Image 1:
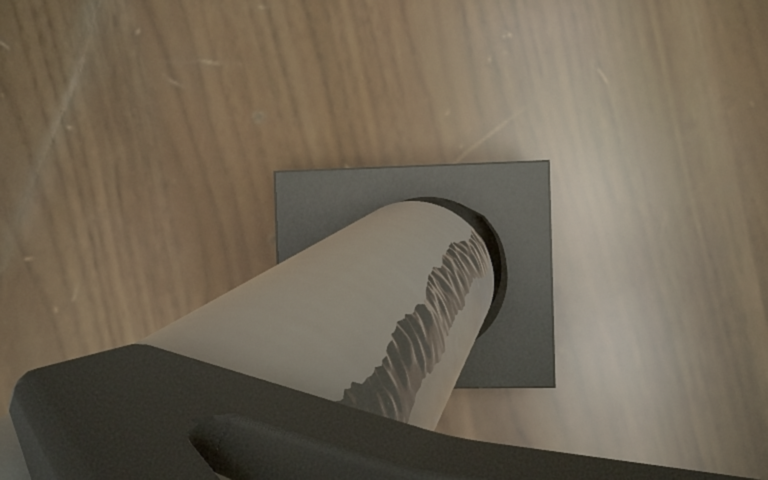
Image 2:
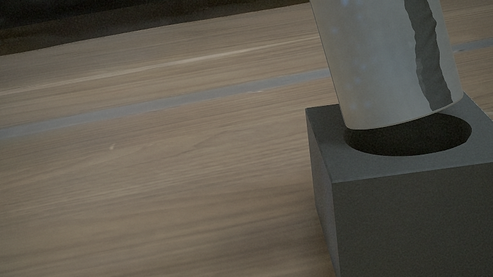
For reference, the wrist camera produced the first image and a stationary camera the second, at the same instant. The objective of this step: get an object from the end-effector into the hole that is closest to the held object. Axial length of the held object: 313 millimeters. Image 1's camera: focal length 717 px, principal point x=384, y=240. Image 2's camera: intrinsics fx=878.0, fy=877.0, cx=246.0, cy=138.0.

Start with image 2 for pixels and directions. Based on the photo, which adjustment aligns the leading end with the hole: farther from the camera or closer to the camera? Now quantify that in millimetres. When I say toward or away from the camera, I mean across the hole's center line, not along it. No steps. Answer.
3.1 mm closer

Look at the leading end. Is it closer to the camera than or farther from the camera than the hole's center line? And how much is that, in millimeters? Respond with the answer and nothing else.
3.1 mm farther

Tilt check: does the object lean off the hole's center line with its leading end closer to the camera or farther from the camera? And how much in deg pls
8° closer

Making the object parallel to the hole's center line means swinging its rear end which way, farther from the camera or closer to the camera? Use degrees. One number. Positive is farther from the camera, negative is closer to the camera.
-8

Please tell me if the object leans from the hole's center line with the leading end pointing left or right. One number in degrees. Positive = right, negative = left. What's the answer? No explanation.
11

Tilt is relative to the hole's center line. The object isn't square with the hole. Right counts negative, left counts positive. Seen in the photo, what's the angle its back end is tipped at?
11°

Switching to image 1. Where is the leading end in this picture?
x=414, y=279

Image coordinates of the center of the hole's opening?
x=426, y=276

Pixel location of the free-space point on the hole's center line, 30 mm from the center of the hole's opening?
x=420, y=285

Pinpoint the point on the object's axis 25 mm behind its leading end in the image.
x=392, y=303

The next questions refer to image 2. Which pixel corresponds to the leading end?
x=403, y=111

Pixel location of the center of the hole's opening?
x=406, y=132

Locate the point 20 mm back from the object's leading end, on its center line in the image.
x=389, y=60

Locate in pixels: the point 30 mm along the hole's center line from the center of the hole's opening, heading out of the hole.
x=401, y=55

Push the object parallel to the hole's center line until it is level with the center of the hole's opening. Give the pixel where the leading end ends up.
x=404, y=129

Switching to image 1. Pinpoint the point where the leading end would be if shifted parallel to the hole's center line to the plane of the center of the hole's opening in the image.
x=415, y=277

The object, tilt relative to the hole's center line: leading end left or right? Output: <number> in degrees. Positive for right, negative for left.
9
